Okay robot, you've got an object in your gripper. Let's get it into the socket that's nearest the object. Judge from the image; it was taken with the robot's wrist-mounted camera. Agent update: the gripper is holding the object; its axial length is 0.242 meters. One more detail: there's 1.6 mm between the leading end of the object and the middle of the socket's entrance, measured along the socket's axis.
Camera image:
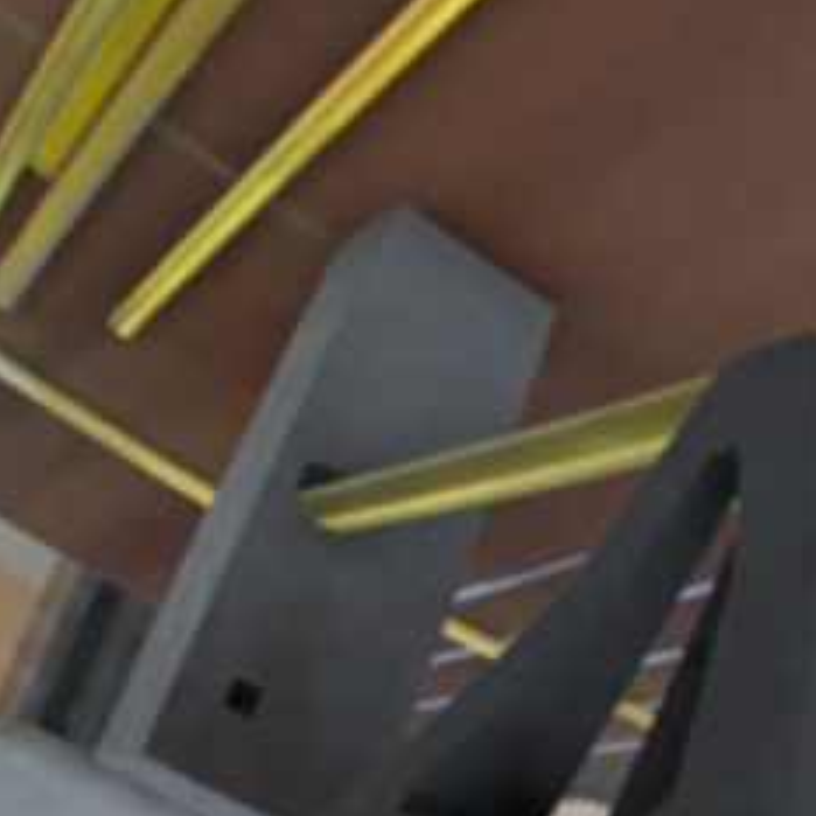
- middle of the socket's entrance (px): (331, 490)
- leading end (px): (322, 511)
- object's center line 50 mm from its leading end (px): (472, 477)
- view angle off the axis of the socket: 29°
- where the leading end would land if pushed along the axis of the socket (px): (318, 513)
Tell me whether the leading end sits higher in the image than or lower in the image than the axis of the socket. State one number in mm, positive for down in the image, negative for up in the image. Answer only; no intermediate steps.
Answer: 3
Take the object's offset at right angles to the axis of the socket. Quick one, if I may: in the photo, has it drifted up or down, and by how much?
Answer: Down, 3 mm
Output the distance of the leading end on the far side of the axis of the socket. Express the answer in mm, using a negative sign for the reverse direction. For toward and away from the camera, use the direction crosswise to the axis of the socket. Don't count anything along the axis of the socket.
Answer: -5
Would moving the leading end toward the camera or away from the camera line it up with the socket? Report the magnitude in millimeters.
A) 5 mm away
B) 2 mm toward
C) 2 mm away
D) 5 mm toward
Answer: A
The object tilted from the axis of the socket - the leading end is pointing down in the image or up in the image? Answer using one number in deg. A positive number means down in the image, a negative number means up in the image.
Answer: -6
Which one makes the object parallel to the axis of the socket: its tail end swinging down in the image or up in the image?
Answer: up
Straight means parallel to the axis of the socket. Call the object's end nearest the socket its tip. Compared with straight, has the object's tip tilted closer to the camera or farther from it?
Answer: Farther from the camera.
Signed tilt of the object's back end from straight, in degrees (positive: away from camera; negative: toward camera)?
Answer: -2°
